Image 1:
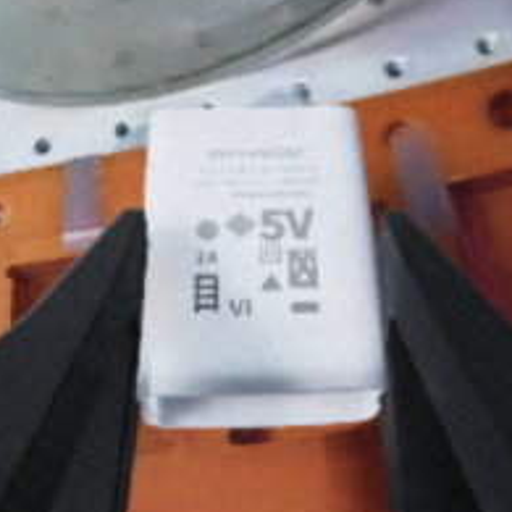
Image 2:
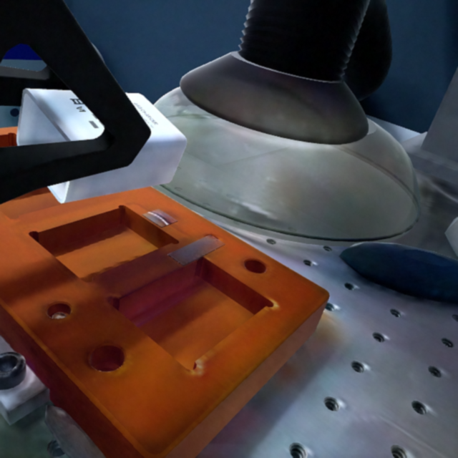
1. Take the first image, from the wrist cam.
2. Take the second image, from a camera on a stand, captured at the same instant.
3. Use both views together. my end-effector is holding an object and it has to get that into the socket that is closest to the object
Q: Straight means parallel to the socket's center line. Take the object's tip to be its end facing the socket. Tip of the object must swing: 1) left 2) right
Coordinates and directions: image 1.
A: 2
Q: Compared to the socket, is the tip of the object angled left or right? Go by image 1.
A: Left.
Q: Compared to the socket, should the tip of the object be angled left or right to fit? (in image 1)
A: Right.
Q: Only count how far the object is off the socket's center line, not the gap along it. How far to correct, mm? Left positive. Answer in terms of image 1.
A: -4 mm
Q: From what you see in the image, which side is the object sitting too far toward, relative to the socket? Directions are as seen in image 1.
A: The left
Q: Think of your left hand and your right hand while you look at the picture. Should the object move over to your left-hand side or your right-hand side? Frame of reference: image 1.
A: It should move over to the right-hand side.
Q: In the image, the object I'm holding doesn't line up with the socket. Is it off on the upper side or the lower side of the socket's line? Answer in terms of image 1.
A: lower
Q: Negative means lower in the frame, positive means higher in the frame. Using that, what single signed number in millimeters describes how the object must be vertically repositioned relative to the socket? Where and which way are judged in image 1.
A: +3 mm
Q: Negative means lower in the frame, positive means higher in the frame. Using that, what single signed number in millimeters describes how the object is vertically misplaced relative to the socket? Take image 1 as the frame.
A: -3 mm
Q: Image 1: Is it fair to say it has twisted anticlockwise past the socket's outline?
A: No
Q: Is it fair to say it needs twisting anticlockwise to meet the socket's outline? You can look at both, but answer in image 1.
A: Yes
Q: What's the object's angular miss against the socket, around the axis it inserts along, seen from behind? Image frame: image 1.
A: 4 degrees clockwise
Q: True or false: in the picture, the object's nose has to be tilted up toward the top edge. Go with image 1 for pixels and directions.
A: True
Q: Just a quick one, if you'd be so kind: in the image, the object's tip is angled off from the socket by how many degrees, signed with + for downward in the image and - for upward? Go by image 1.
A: +2°
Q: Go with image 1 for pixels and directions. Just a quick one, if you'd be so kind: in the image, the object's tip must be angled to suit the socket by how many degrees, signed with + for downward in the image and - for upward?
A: -2°
